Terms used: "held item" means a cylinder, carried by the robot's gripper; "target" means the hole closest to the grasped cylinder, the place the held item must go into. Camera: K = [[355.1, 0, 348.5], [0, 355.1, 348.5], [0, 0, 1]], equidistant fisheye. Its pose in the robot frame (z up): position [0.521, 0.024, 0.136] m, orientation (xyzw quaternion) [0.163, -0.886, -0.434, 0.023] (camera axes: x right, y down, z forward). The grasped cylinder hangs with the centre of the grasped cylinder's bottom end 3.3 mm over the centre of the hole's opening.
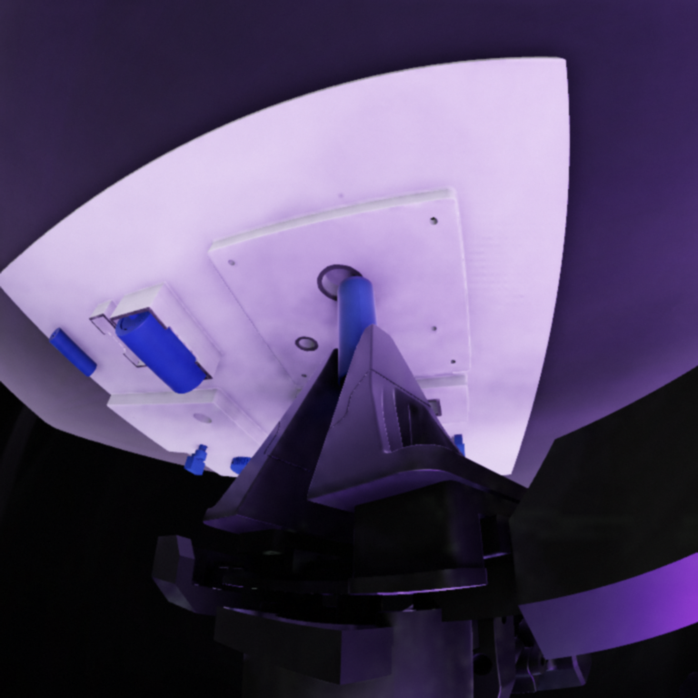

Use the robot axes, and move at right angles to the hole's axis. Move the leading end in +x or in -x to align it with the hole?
+x

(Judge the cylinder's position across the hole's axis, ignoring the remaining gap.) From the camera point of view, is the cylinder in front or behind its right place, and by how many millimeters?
In front, 1.1 mm

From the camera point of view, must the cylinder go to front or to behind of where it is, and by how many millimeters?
To behind, 1.1 mm

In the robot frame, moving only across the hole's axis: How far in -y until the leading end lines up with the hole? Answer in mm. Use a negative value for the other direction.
-2.4

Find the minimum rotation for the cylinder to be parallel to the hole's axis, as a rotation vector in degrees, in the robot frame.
[-3, 7, 0]

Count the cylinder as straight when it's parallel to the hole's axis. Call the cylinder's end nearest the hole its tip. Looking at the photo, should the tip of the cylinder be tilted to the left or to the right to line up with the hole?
To the right.

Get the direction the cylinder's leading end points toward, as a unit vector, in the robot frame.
[0.12, 0.05, -0.99]

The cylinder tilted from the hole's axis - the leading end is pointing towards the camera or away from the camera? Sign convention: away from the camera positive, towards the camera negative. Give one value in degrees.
+1
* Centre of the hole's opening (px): (340, 283)
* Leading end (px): (355, 289)
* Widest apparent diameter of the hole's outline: 38 px
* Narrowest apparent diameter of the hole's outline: 28 px
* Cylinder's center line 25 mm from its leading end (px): (358, 331)
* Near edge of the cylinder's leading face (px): (358, 275)
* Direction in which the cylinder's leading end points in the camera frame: [-0.03, -0.78, 0.63]
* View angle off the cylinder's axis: 41 degrees
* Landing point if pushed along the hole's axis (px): (356, 284)
